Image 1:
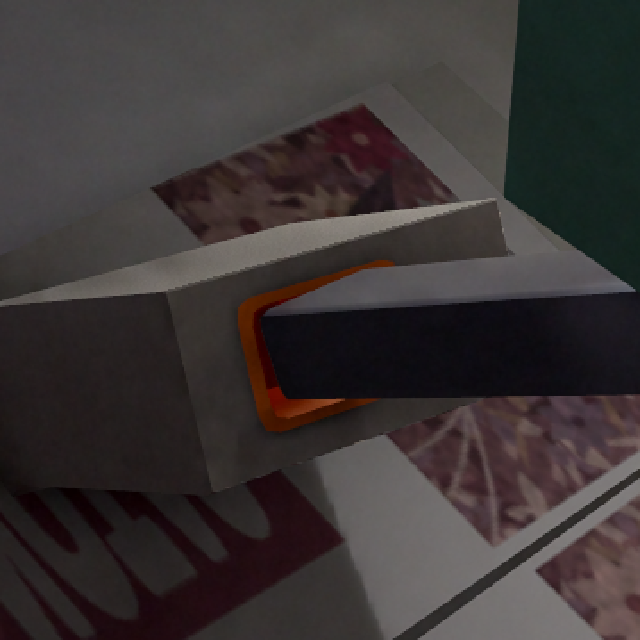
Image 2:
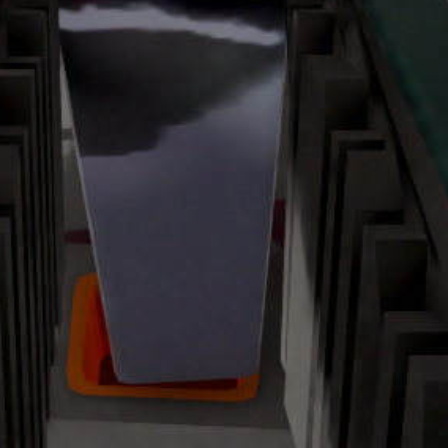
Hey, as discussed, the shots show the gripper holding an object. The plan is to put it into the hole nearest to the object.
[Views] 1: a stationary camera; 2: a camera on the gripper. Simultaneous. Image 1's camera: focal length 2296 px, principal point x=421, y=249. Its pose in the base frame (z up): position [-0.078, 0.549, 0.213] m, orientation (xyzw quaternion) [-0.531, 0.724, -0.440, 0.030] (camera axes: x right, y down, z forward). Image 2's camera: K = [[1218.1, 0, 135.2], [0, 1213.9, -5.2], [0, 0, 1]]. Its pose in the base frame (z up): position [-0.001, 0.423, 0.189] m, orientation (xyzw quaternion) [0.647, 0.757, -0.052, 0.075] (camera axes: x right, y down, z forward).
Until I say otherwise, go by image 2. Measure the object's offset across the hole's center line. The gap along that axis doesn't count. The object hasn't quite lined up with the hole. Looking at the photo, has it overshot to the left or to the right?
It has overshot to the right.
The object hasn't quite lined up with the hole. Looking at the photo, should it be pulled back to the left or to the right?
It should be pulled back to the left.
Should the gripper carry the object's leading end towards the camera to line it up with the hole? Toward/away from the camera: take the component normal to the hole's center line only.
no
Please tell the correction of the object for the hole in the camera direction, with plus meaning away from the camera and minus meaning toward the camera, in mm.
+1.9 mm
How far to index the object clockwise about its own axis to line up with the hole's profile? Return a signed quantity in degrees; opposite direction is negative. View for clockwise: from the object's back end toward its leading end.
+5
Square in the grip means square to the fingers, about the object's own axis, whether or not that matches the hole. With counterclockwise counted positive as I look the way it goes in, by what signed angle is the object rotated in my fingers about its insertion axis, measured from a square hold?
3°
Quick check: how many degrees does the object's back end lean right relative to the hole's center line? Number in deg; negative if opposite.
-1
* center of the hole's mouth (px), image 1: x=331, y=344
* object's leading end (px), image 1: x=325, y=333
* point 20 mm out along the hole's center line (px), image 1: x=443, y=339
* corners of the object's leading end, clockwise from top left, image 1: x=251, y=314, x=369, y=265, x=395, y=352, x=280, y=404
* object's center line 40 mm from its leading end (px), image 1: x=573, y=320
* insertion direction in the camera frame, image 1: [-0.59, 0.06, 0.80]
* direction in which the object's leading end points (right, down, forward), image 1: [-0.60, 0.06, 0.80]
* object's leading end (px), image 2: x=184, y=340
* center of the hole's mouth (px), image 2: x=164, y=334
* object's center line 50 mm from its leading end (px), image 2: x=174, y=105
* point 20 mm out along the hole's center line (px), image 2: x=160, y=261
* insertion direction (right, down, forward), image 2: [0.04, 0.60, 0.80]
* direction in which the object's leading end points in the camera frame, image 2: [0.05, 0.60, 0.80]
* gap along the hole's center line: 3.1 mm
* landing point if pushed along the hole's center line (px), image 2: x=184, y=350
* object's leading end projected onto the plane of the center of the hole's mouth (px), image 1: x=309, y=334
